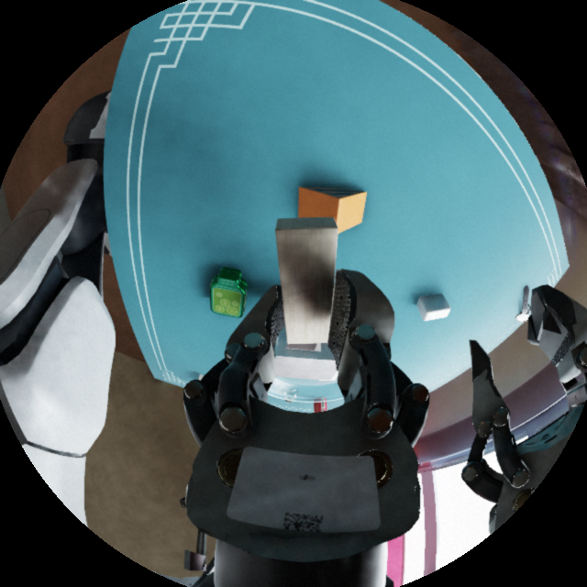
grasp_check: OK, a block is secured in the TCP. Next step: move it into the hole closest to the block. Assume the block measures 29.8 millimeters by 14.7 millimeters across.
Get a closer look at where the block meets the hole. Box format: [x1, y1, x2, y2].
[210, 200, 430, 420]
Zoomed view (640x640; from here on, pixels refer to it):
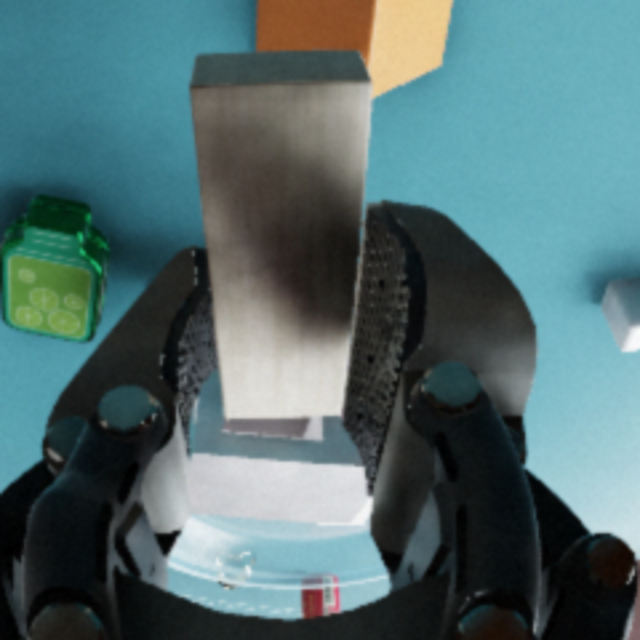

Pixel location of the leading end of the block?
x=282, y=395

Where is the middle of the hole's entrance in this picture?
x=273, y=415

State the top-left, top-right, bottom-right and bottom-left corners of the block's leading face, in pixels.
x=226, y=375, x=335, y=372, x=341, y=416, x=224, y=420

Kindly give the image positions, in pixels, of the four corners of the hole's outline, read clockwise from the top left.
x=224, y=389, x=320, y=399, x=323, y=441, x=222, y=431

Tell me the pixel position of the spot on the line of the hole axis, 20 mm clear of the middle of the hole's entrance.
x=286, y=376

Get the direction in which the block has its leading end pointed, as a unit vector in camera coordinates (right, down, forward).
[0.05, 0.75, 0.66]

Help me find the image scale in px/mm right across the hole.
3.3

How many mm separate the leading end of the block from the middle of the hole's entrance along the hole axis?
25.9 mm

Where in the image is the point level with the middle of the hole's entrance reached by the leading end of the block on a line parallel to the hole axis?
x=264, y=444

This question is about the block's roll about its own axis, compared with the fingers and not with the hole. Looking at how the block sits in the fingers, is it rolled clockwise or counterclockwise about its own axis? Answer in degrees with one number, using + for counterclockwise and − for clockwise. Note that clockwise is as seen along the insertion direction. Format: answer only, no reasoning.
+2

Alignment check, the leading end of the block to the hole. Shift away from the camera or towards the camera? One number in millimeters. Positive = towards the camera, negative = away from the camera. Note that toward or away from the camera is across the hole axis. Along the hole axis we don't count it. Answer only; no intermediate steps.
-11.3

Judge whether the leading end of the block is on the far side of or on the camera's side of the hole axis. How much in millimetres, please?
11.3 mm to the camera's side

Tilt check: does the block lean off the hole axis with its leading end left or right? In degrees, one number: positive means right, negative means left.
+12
